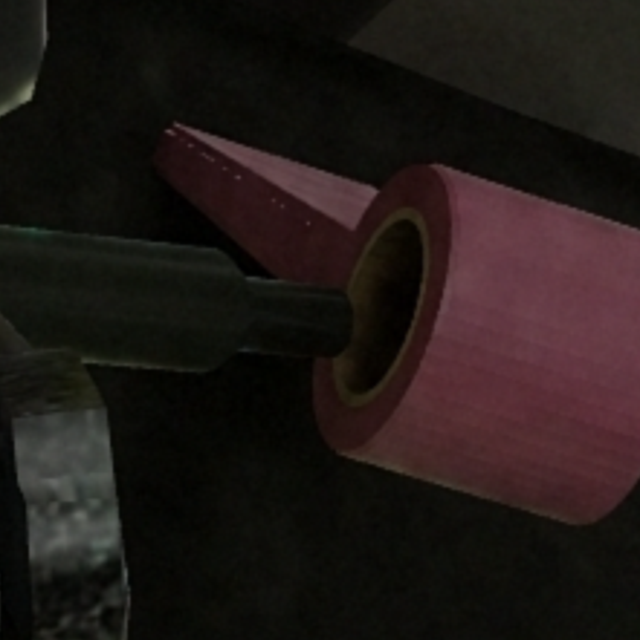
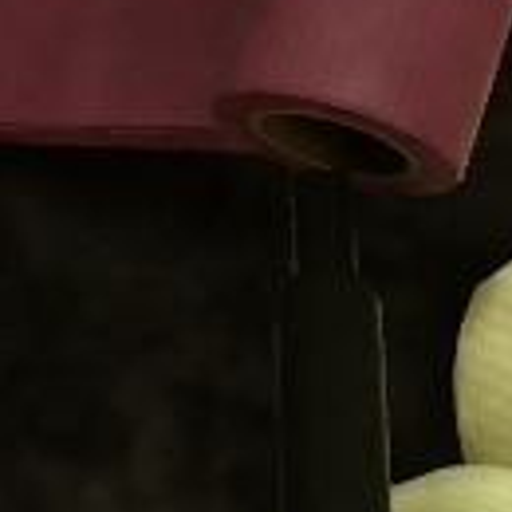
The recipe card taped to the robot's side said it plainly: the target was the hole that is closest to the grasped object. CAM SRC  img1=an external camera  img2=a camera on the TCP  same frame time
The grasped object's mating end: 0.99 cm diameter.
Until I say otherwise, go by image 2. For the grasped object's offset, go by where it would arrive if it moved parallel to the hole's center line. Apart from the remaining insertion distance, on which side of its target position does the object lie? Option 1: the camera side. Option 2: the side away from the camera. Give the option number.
2

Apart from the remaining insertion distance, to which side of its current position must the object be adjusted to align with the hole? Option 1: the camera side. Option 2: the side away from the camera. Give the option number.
1

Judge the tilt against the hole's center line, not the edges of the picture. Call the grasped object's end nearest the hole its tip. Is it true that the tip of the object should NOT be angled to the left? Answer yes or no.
yes

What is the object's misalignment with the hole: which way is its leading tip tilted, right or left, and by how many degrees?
Left, 19 degrees

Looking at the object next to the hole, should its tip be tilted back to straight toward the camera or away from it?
Its tip should be tilted back toward the camera.

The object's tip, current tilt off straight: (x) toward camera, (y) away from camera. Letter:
y
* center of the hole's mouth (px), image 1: [380, 306]
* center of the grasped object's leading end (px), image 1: [330, 322]
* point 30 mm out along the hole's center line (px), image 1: [43, 201]
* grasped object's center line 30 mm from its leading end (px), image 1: [35, 293]
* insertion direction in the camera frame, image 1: [0.90, 0.30, 0.31]
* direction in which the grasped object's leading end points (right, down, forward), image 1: [0.78, 0.11, 0.61]
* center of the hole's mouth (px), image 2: [333, 145]
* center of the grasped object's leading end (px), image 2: [321, 180]
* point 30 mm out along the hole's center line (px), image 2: [235, 439]
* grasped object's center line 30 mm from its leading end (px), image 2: [334, 477]
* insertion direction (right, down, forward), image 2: [0.33, -0.93, 0.15]
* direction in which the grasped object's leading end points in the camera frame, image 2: [0.02, -0.94, 0.34]
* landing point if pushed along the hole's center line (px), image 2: [329, 156]
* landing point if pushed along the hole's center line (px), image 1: [357, 331]

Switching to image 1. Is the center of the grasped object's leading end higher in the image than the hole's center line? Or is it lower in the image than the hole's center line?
lower

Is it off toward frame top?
No
